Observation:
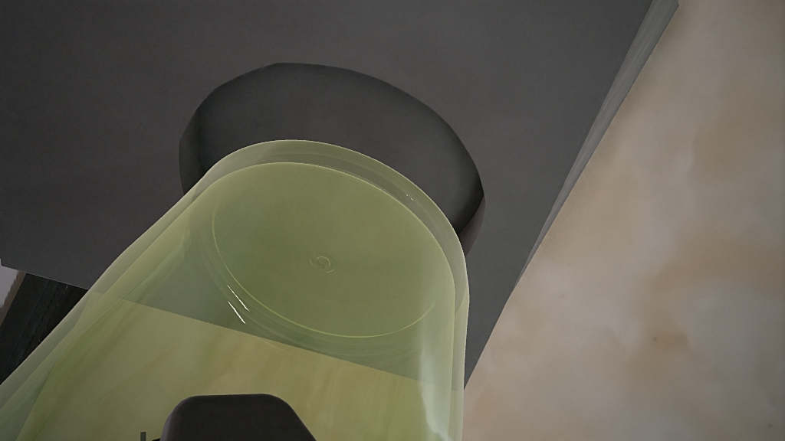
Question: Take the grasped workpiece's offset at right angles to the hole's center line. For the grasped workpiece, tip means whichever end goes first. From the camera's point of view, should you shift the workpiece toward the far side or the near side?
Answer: The near side
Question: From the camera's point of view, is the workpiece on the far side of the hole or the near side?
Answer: The far side
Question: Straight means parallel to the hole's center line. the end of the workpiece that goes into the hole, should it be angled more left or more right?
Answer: left
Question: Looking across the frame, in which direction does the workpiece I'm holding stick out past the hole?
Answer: To the right.
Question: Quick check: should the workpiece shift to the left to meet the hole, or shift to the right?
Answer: It should shift to the left.
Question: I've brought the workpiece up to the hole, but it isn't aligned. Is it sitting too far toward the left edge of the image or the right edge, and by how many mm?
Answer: The right edge, 3.6 mm
